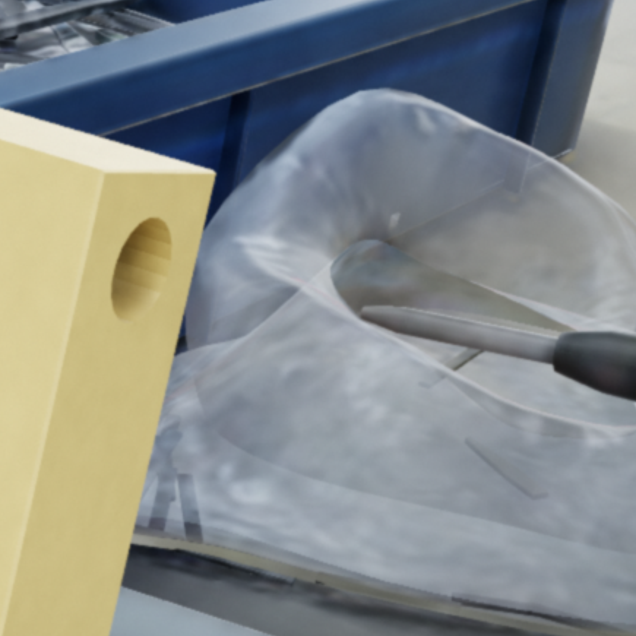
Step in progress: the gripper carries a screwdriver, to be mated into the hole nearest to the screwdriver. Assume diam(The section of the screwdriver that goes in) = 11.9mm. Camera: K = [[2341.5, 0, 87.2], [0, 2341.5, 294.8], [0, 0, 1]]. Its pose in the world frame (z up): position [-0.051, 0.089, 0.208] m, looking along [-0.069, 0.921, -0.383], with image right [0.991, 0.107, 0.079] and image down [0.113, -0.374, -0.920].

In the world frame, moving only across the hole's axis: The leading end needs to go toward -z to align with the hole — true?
Yes
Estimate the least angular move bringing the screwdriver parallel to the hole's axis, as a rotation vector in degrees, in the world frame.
[3, 5, -2]
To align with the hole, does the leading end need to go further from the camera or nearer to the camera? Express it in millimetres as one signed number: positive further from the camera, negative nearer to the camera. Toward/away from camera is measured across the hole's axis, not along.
-2.0
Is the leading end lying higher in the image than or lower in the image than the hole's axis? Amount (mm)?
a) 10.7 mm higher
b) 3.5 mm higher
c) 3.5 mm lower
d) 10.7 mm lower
b
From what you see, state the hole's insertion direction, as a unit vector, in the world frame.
[-0.88, 0.47, 0.00]
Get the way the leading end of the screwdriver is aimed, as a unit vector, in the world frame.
[-0.90, 0.43, -0.09]
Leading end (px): (363, 312)
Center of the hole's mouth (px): (141, 270)
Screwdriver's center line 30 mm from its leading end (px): (589, 357)
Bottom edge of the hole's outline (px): (125, 323)
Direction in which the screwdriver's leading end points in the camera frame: [-0.85, -0.18, 0.50]
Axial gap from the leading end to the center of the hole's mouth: 31.2 mm
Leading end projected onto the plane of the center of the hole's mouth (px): (156, 247)
